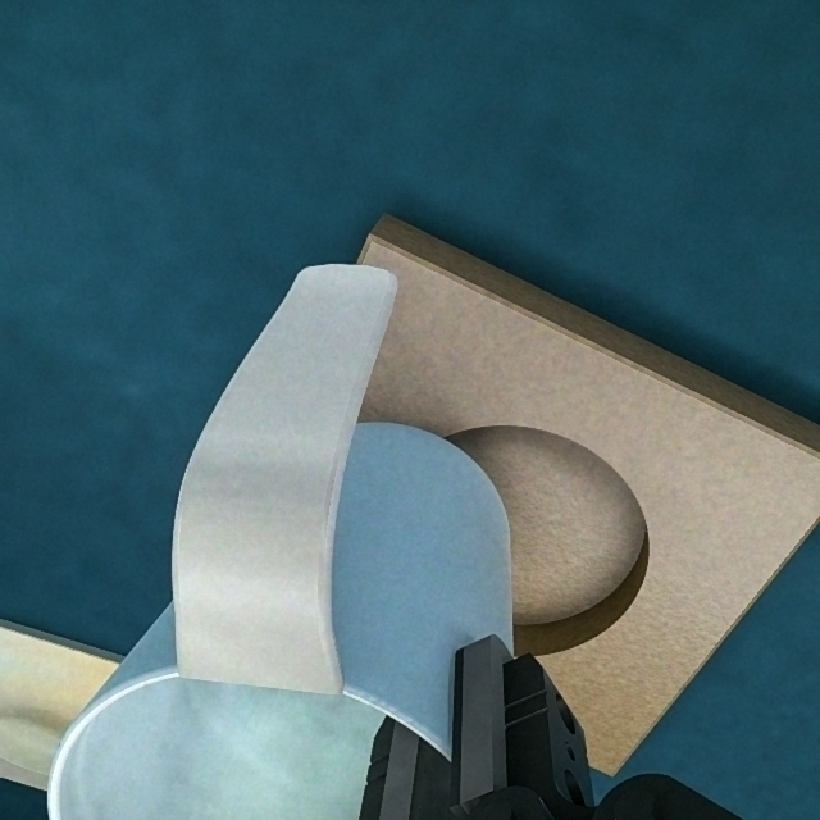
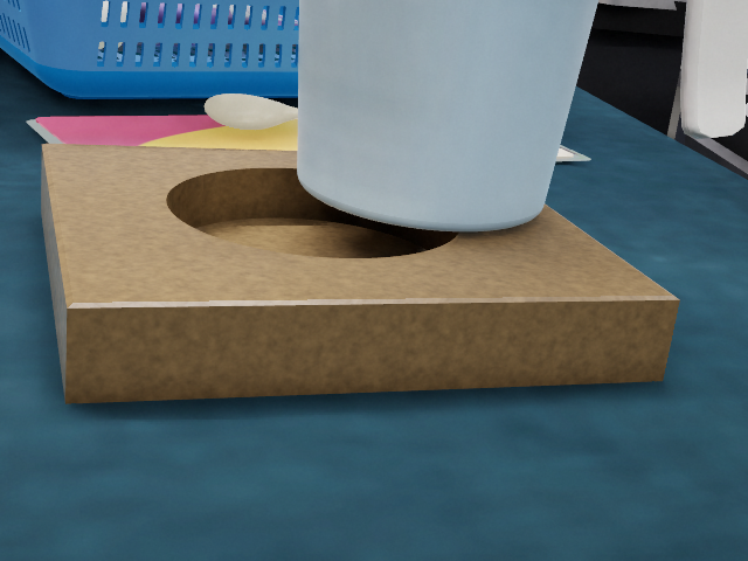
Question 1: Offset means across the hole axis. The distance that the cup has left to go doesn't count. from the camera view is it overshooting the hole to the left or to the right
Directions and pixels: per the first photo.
to the left

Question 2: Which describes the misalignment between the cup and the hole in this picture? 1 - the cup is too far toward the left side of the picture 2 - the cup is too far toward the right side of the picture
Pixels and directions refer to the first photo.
1
